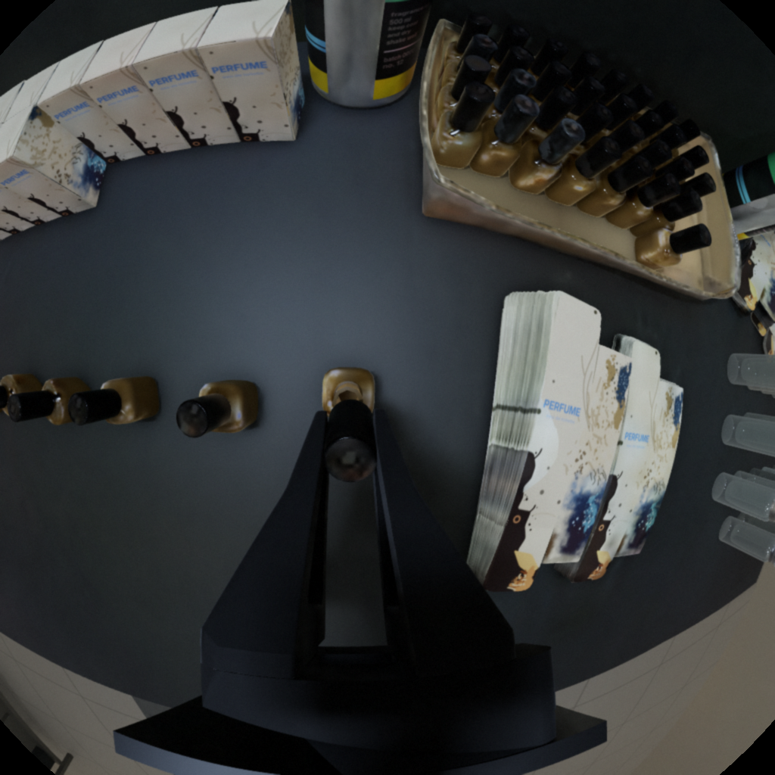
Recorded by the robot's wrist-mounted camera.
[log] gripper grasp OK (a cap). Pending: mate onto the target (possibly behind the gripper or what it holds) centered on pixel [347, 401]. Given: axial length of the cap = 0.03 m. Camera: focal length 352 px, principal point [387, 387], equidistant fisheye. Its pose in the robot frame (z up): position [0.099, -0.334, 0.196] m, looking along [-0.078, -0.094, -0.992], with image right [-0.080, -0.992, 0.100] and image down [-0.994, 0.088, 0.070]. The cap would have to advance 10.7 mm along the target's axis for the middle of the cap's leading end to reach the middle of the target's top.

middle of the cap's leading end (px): [350, 419]
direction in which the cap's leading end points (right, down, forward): [-0.09, -0.31, 0.95]
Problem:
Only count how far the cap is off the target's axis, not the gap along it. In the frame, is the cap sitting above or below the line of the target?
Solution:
Below
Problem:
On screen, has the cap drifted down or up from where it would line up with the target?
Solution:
Down
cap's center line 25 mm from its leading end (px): [350, 452]
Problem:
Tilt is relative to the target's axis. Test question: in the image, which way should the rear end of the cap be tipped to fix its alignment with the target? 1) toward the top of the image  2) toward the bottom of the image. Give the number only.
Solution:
1
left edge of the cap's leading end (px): [328, 419]
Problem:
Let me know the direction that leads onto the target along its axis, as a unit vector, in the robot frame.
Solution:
[0.00, 0.00, -1.00]
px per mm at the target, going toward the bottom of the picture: 2.6
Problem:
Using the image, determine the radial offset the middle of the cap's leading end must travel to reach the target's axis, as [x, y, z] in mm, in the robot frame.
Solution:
[5.2, 0.9, 0.0]
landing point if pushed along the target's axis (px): [351, 414]
